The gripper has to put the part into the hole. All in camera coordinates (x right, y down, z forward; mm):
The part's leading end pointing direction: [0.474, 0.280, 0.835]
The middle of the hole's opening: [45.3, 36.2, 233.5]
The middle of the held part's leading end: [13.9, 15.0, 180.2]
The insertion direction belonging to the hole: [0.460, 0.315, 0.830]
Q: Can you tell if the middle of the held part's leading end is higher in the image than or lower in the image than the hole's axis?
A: higher
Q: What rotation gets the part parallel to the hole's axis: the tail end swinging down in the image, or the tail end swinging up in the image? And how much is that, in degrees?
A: 2° up
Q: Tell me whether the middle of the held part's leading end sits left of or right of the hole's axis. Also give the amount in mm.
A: 2 mm left
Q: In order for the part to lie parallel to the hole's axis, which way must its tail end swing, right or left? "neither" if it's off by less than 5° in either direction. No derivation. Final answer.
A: neither
